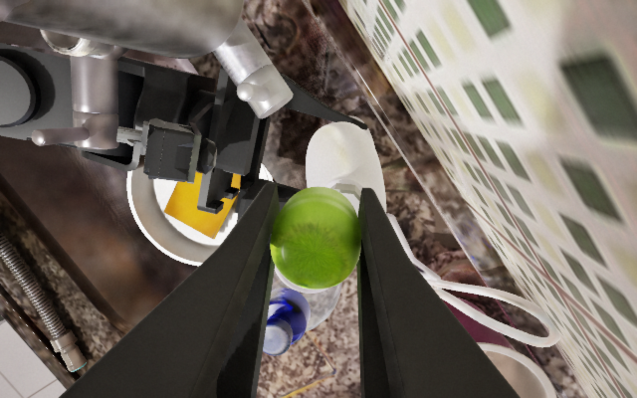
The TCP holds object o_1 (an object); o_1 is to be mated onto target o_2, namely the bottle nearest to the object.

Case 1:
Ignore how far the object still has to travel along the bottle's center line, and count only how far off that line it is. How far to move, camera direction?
2.4 mm away from the camera.

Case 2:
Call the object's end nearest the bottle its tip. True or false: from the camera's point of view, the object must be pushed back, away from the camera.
True

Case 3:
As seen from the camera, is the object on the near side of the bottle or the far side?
near

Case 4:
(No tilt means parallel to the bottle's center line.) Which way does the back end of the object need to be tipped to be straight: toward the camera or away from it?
The back end needs to be tipped away from the camera.

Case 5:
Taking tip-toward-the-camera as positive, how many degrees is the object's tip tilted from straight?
-4.2 degrees

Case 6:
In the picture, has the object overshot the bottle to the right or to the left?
It has overshot to the left.

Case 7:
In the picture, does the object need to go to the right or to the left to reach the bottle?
It needs to go to the right.

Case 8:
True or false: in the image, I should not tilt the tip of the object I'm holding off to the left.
True
